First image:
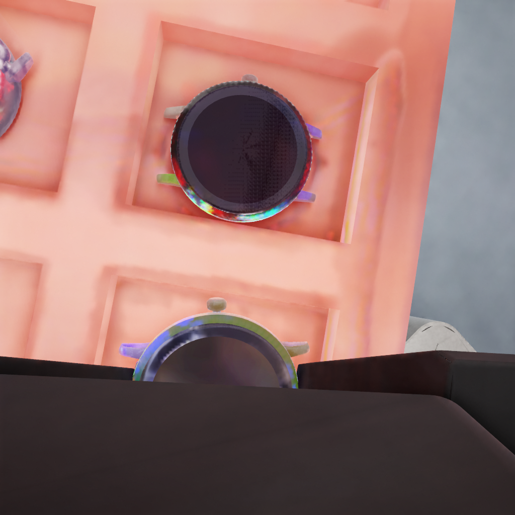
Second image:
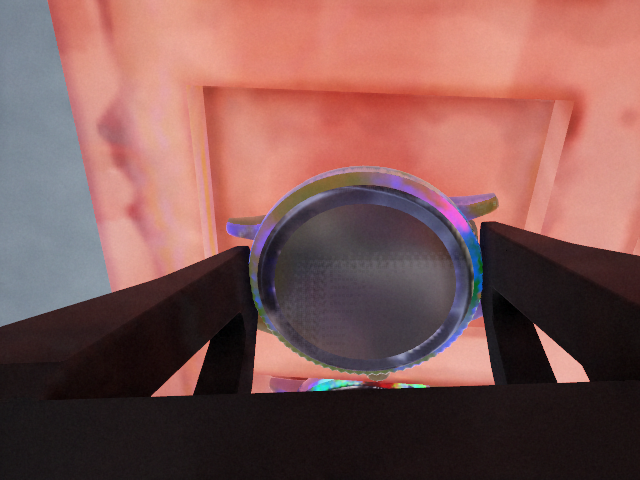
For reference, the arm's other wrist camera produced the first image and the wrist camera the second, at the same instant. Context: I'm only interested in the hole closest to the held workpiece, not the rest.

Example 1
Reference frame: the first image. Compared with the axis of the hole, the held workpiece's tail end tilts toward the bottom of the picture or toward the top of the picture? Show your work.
Leading end at (215, 381)
10 mm back along its center line: (215, 397)
If it were straight, that would be at (217, 389)
The difference has a component of 7.6 px toward the bottom of the picture
At about 3.99 px/mm, that's 7.6 / 3.99 = 1.9 mm
Its tail end leans asin(1.9 / 10) = 11° that way, so its leading end points toward the top of the picture
=> Down
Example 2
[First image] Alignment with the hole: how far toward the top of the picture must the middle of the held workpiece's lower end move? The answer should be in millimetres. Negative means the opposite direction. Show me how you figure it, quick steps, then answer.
Leading end at (215, 381), hole at (212, 388)
Gap along the axis ≈ 6.9 mm
Pushed straight in, it lands at (214, 376)
Its miss has a component of 12.1 px toward the top of the picture
Scale that way ≈ 3.5 px/mm
Offset = 12.1 / 3.5 = 3.5 mm
=> -3.5
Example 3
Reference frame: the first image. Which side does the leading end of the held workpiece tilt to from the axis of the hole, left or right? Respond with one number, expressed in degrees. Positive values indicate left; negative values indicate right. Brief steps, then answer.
Leading end at (215, 381)
10 mm back along its center line: (215, 397)
If it were straight, that would be at (217, 389)
The difference has a component of 1.2 px left
At about 3.96 px/mm, that's 1.2 / 3.96 = 0.3 mm
Its tail end leans asin(0.3 / 10) = 2° that way, so its leading end points right
=> -2
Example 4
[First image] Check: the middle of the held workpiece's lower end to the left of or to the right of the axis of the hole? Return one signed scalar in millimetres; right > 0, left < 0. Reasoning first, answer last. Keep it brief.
Leading end at (215, 381), hole at (212, 388)
Gap along the axis ≈ 6.9 mm
Pushed straight in, it lands at (214, 376)
Its miss has a component of 2.6 px right
Scale that way ≈ 3.48 px/mm
Offset = 2.6 / 3.48 = 0.7 mm
=> +0.7
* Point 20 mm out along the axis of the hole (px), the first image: (214, 407)
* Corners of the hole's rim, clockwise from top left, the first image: (109, 272), (340, 309), (311, 500), (72, 474)
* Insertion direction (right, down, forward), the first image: [-0.13, 0.04, 0.99]
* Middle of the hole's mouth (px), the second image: (368, 220)
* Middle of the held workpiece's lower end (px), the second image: (365, 256)
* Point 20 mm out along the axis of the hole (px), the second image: (365, 288)
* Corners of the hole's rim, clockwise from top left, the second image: (181, 83), (575, 99), (518, 330), (210, 312)
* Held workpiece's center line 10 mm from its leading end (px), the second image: (364, 283)
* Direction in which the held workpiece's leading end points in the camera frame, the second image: [0.08, -0.46, 0.88]
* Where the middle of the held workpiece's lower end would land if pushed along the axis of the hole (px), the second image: (366, 234)
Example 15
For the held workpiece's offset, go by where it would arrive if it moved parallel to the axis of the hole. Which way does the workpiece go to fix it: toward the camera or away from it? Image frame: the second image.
Toward the camera, 3.5 mm.
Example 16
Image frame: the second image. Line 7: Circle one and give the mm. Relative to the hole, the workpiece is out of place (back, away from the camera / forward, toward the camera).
Back, away from the camera, 3.5 mm
